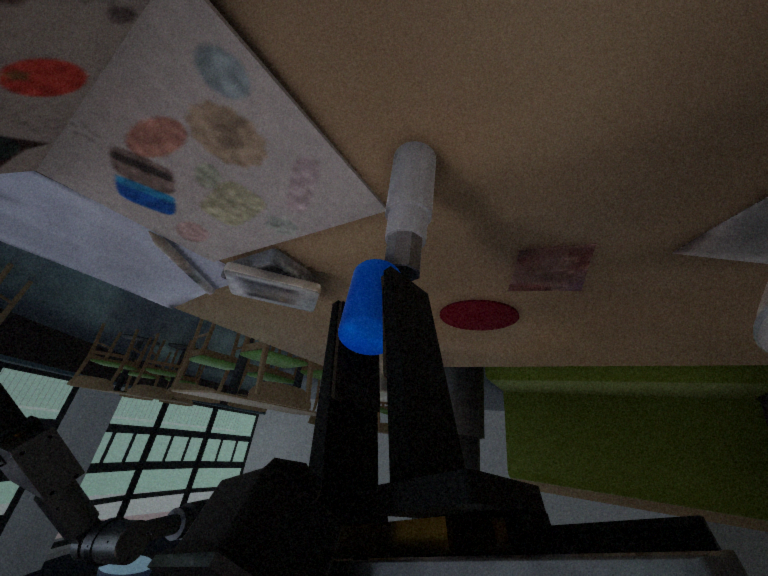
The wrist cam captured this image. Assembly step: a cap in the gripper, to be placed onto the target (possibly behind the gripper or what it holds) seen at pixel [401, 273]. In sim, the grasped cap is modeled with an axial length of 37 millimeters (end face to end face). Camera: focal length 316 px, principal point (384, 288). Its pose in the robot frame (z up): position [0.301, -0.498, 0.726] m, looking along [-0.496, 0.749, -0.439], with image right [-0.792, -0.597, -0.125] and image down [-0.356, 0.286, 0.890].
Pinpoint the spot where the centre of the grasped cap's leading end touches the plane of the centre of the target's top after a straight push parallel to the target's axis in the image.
(378, 269)

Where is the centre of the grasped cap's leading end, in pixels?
(377, 278)

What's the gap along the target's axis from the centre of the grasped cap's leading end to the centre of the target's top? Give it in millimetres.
4.8 mm

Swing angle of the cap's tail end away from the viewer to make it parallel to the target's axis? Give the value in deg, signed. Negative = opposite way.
21

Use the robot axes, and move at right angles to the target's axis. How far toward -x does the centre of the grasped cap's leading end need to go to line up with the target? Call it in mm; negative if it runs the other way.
9.6

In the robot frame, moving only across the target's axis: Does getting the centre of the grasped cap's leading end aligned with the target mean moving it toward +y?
No

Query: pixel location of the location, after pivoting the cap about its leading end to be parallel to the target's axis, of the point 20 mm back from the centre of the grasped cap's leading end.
(371, 316)

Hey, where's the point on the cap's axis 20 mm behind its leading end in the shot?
(372, 307)

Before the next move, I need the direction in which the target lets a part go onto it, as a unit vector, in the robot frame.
[0.00, 0.00, -1.00]

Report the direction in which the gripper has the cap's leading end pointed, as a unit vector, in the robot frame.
[-0.21, 0.30, -0.93]

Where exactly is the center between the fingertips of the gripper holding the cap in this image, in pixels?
(379, 300)

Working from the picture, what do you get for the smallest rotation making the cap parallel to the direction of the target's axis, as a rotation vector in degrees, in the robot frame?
[-18, -12, 0]

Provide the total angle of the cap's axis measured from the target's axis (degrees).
21
